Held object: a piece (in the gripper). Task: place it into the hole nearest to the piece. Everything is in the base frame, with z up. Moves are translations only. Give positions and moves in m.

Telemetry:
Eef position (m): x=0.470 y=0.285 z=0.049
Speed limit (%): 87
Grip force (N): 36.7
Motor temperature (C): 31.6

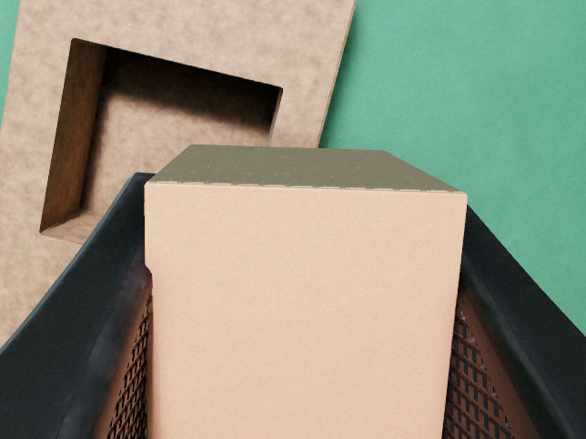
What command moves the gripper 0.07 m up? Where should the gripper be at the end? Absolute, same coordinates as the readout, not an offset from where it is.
x=0.470 y=0.285 z=0.119

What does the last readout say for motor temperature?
31.6 C
